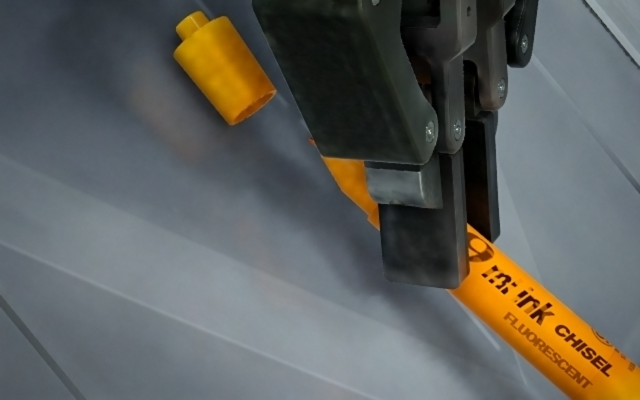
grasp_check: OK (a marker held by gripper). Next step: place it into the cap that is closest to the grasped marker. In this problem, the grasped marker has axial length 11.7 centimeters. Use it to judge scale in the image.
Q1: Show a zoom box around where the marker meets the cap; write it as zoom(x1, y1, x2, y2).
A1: zoom(190, 10, 420, 240)
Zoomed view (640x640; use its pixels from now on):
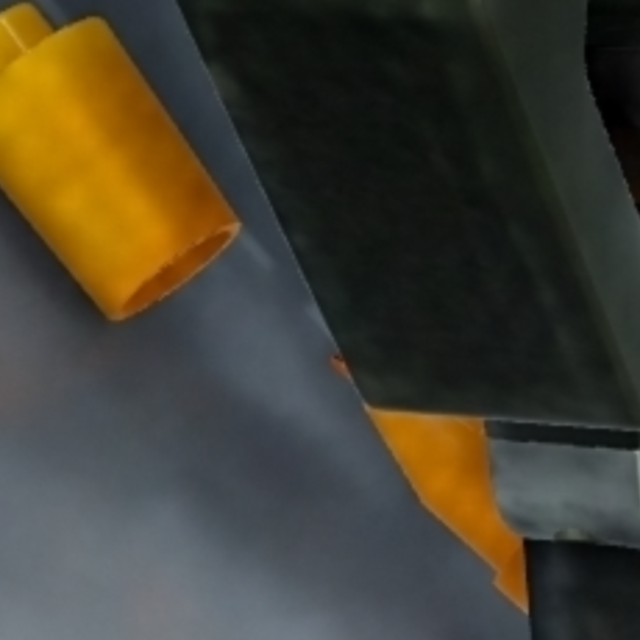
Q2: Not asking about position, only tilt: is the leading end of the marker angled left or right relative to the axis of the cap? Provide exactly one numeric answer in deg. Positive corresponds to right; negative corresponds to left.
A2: -12
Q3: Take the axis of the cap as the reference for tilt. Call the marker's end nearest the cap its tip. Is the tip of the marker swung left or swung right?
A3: It's swung left.
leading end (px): (342, 347)
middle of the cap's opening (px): (175, 272)
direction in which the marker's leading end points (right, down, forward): [-0.75, -0.65, 0.09]
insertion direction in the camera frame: [-0.59, -0.80, 0.09]
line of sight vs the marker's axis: 83°
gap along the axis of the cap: 16 mm
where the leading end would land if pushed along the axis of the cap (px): (245, 217)
